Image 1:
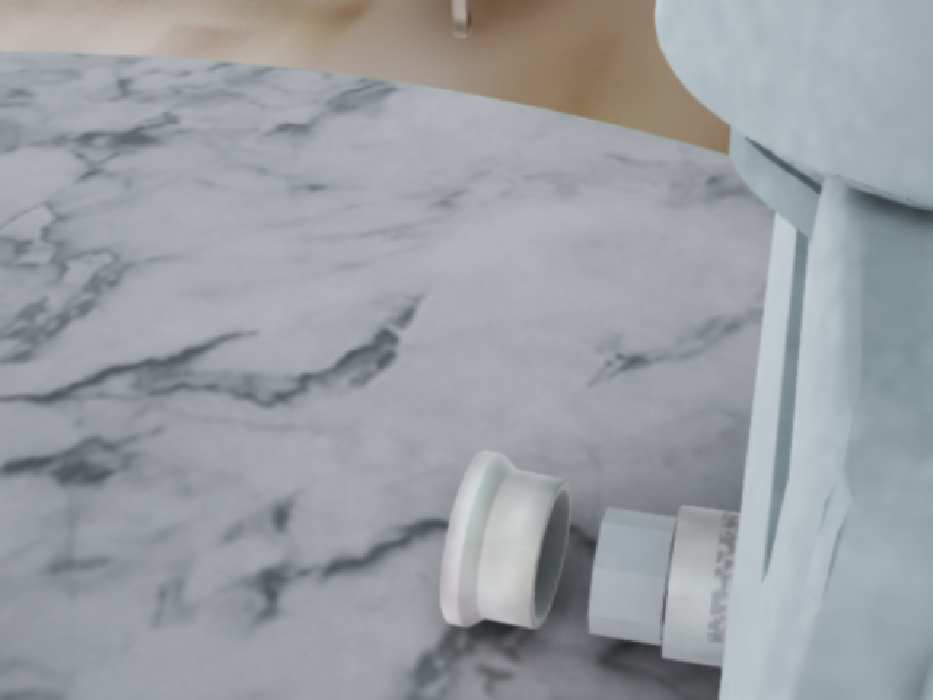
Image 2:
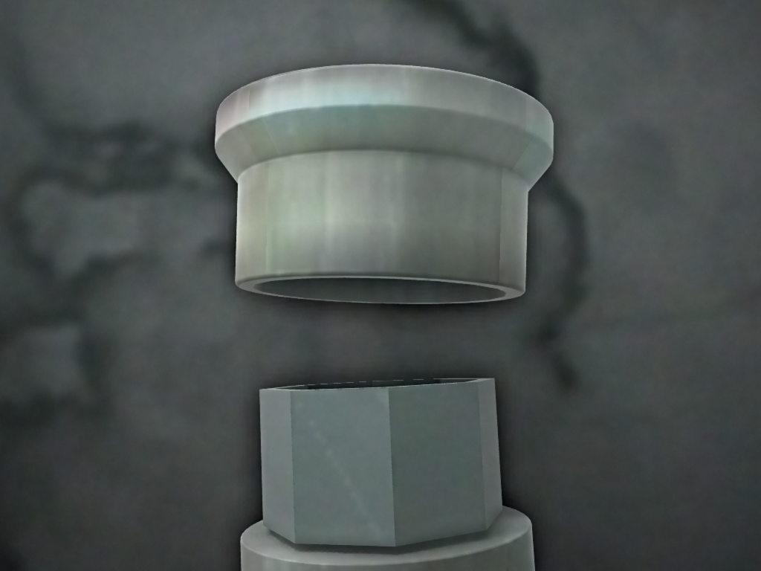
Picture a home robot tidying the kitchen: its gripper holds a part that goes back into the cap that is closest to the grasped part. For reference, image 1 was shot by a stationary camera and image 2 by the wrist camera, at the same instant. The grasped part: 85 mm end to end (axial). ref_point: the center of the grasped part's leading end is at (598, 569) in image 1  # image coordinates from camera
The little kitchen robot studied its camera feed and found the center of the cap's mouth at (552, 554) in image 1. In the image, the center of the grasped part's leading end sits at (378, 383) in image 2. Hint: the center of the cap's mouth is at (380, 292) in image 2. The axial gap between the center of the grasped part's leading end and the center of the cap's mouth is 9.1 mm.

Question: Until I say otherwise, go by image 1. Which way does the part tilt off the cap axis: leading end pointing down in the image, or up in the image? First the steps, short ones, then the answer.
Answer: Leading end at (598, 569)
20 mm back along its center line: (704, 585)
If it were straight, that would be at (703, 592)
The difference has a component of 6.6 px up in the image
At about 5.4 px/mm, that's 6.6 / 5.4 = 1.2 mm
Its tail end leans asin(1.2 / 20) = 3° that way, so its leading end points down in the image
Final answer: Down
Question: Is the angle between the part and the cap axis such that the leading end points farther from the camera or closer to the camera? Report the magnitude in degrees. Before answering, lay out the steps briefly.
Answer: If it were straight, the part would be seen about 82° from end-on
It's seen about 85° from end-on
Its tail end leans 85 - 82 = 3° farther from the camera, so its leading end points closer to the camera
Final answer: 3 degrees closer
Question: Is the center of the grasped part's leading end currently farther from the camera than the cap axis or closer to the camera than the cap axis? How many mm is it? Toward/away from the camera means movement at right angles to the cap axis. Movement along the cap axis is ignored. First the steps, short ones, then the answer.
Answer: Image 1: leading end at (598, 569), cap at (552, 554)
Image 2: leading end at (378, 383), cap at (380, 292)
Let g be the gap along the axis, d the offset away from image 1's camera, and s the offset downward in image 1
s ≈ 1.1 mm
In image 1 it looks 9.2 mm out along the axis: 0.98 g + 0.18 d = 9.2
In image 2 it looks 0.1 mm across the axis (right is positive): 0.67 d - 0.74 s = 0.1
Solving: g = 9.1 mm, d = 1.4 mm
Final answer: 1.4 mm farther
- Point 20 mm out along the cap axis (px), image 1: (655, 576)
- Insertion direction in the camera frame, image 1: [-0.95, -0.17, 0.26]
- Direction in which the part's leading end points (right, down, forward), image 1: [-0.97, -0.12, 0.20]
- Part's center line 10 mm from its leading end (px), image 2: (383, 483)
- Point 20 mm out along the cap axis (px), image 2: (374, 495)
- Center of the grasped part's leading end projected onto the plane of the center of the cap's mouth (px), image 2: (380, 293)
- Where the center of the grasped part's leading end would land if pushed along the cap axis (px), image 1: (552, 560)
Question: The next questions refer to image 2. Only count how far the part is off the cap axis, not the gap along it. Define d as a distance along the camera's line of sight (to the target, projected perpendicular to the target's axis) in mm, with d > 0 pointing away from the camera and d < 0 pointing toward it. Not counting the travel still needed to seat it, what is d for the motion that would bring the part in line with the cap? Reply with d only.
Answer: -1.6
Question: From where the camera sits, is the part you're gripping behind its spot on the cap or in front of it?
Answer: Behind
